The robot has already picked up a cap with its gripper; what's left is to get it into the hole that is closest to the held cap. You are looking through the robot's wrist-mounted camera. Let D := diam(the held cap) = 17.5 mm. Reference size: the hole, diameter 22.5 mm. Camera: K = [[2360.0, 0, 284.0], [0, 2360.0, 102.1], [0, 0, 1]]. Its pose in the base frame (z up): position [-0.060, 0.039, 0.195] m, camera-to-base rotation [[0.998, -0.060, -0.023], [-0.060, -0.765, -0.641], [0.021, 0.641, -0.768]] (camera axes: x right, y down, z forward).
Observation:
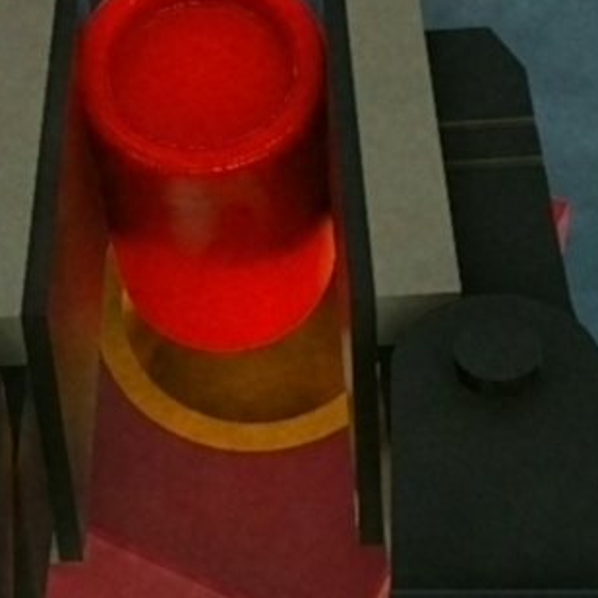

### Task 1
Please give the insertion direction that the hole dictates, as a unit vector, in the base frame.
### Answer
[0.00, -0.95, -0.33]
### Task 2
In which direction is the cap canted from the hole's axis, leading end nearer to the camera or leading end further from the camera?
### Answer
Further
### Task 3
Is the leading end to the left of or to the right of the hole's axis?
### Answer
Left
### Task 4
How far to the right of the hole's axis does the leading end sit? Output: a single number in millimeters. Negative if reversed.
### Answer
-1.9
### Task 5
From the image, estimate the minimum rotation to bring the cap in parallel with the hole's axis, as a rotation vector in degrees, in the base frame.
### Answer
[-2, 0, 1]
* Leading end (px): (226, 252)
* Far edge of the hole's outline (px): (239, 181)
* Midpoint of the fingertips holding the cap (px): (209, 131)
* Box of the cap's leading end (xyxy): [117, 156, 334, 352]
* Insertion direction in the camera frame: [0.05, 0.51, 0.86]
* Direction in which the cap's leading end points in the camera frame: [0.04, 0.48, 0.88]
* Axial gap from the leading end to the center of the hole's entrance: 9.0 mm
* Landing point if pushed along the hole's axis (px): (234, 302)
